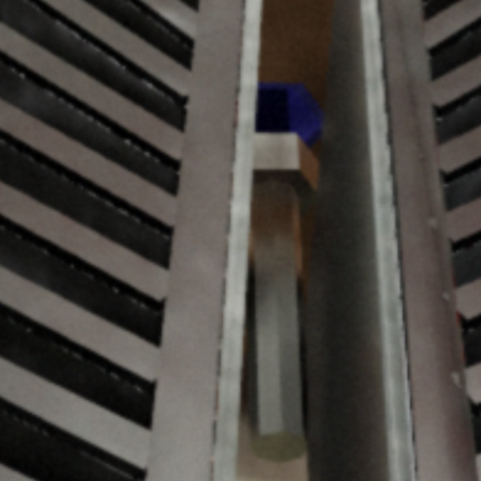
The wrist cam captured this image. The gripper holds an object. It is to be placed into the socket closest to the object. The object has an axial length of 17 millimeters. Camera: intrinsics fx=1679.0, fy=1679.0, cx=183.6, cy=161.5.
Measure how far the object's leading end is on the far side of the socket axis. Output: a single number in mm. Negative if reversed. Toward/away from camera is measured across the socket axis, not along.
0
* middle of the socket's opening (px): (264, 123)
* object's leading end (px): (269, 161)
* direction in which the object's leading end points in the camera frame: [0.00, -0.77, 0.64]
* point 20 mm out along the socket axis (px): (275, 448)
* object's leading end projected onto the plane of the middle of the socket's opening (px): (268, 123)
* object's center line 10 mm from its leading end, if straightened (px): (275, 317)
